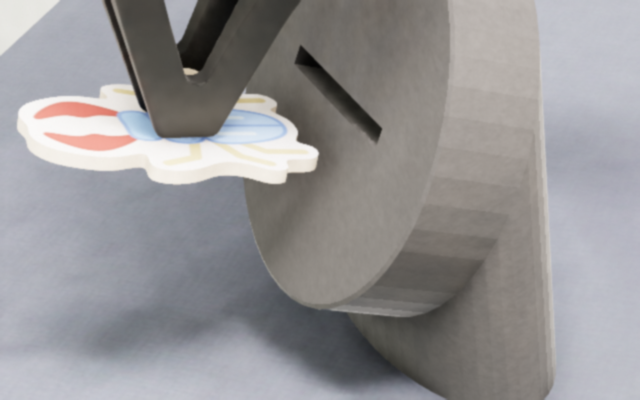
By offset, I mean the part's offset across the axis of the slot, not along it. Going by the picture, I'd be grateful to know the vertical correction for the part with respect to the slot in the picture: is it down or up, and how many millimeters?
Up, 10.1 mm
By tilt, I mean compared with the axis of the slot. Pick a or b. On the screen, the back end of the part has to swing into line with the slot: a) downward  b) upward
b
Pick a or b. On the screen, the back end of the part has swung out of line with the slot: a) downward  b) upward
a
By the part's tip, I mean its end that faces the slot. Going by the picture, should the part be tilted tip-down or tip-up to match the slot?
tip-down
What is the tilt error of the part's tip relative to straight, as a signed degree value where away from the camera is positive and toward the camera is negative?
-3°
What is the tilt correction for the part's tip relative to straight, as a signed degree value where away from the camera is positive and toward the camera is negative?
+3°
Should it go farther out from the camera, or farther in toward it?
Farther in toward the camera, 9.5 mm.
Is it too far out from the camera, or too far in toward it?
Too far out from the camera, 9.5 mm.
